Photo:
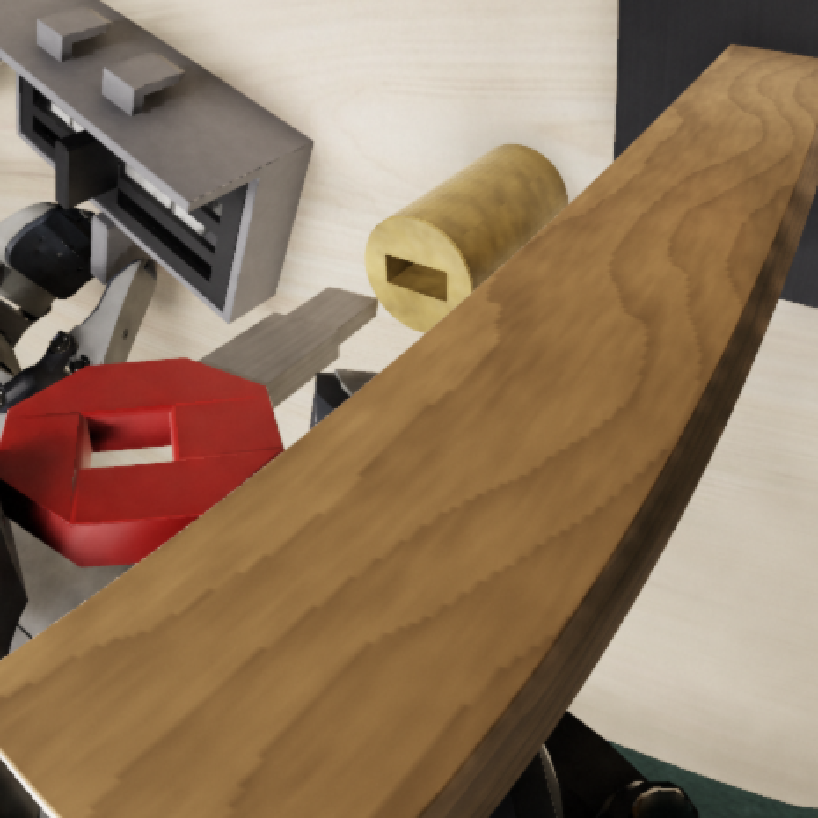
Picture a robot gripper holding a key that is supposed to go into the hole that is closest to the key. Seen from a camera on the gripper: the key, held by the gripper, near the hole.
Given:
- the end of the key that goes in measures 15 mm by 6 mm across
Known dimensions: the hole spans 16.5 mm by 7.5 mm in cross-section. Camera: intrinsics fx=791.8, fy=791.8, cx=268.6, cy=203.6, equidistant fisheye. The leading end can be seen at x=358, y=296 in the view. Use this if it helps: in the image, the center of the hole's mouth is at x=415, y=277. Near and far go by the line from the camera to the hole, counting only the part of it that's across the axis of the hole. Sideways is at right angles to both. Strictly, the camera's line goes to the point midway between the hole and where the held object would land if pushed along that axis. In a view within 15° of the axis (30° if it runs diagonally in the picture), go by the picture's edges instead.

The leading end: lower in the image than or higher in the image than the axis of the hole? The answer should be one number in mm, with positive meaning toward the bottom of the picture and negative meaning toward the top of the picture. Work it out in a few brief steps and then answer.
Leading end at x=358, y=296, hole at x=415, y=277
Gap along the axis ≈ 17.0 mm
Pushed straight in, it lands at x=404, y=262
Its miss has a component of 18.7 px toward the top of the picture
Scale that way ≈ 4.47 px/mm
Offset = 18.7 / 4.47 = 4.2 mm
=> -4.2
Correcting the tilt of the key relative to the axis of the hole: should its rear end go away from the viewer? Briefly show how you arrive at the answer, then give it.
If it were straight, the key would be seen about 49° from end-on
It's seen about 39° from end-on
Its rear end leans 49 - 39 = 10° toward the viewer, so its leading end points away from the viewer
=> yes
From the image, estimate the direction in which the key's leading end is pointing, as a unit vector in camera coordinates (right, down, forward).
[0.59, -0.28, 0.76]
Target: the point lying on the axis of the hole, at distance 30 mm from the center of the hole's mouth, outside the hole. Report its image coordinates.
x=330, y=342
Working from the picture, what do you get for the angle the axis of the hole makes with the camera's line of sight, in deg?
45
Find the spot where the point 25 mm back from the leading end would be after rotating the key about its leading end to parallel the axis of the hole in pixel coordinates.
x=277, y=354
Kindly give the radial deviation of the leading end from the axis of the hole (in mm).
4.2
